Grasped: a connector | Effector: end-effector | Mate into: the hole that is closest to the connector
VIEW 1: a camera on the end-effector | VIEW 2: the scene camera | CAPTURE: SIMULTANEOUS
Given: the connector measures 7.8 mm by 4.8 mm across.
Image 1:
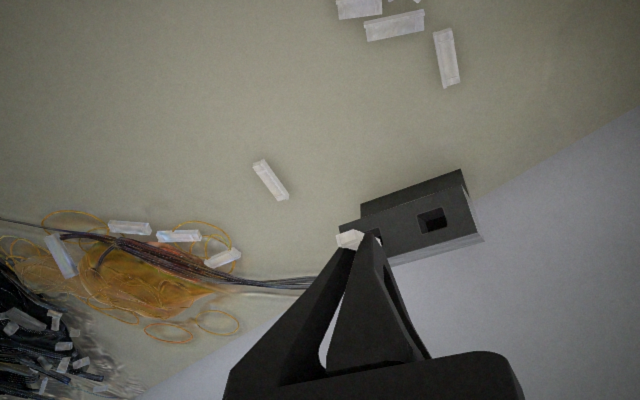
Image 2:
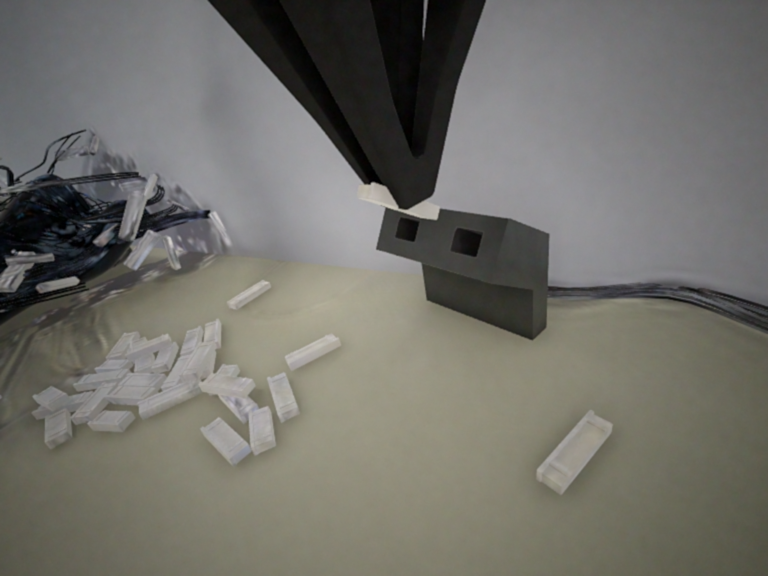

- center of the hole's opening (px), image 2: (466, 242)

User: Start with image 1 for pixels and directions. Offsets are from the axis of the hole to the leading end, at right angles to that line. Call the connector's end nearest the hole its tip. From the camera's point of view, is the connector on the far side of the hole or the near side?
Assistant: The near side

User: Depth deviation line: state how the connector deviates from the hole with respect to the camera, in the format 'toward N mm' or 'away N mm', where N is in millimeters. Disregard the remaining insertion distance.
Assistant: toward 9.2 mm
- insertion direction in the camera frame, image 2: [0.72, 0.07, 0.69]
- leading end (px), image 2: (430, 212)
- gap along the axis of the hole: 16.4 mm

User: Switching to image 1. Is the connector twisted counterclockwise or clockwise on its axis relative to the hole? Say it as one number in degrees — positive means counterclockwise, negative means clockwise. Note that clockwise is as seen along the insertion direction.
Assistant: 1
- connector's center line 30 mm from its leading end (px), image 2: (367, 191)
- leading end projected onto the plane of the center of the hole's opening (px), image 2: (457, 221)
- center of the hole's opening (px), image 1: (369, 240)
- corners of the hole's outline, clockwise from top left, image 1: (356, 234), (378, 227), (383, 245), (360, 252)
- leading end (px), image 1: (373, 246)
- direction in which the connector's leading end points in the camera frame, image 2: [0.72, 0.08, 0.69]

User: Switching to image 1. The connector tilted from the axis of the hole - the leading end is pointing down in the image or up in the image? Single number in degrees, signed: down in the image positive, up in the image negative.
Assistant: 0

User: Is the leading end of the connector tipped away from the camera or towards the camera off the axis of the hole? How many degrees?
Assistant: 0°
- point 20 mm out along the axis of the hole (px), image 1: (354, 234)
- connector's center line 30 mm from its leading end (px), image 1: (346, 238)
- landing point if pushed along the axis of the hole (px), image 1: (385, 250)
